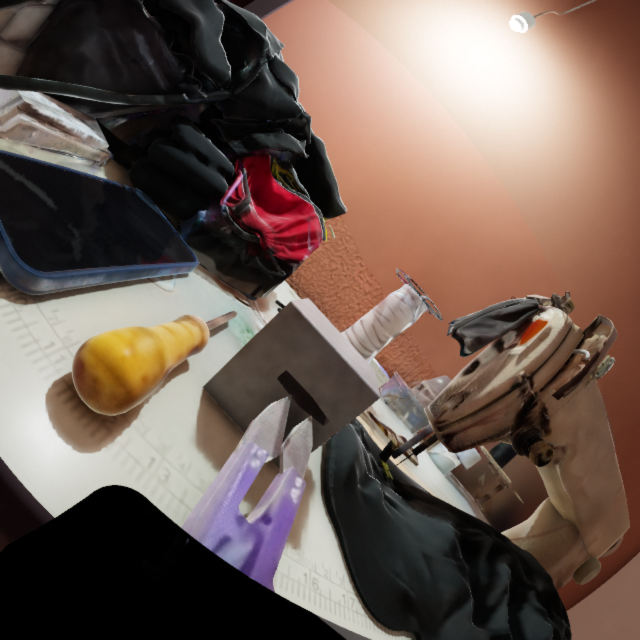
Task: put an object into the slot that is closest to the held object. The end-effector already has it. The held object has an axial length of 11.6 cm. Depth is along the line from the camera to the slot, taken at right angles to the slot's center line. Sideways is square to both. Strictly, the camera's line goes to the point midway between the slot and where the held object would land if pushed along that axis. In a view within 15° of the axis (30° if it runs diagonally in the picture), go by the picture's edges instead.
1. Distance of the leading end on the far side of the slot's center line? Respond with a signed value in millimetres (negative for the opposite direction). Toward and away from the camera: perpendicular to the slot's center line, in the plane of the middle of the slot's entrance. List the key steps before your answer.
Leading end at (300, 405), slot at (303, 399)
Gap along the axis ≈ 9.0 mm
Pushed straight in, it lands at (304, 399)
Its miss has a component of 0.7 px to the near side
Scale that way ≈ 2.1 px/mm
Offset = 0.7 / 2.1 = 0.3 mm
Final answer: -0.3

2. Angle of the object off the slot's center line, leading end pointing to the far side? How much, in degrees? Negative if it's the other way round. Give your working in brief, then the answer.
Leading end at (300, 405)
50 mm back along its center line: (256, 491)
If it were straight, that would be at (270, 464)
The difference has a component of 33.0 px to the far side
At about 2.71 px/mm, that's 33.0 / 2.71 = 12.2 mm
Its rear end leans asin(12.2 / 50) = 14° that way, so its leading end points to the near side
Final answer: -14

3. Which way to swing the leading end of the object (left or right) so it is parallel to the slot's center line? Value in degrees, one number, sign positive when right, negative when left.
0
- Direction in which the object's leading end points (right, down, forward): [0.21, -0.30, 0.93]
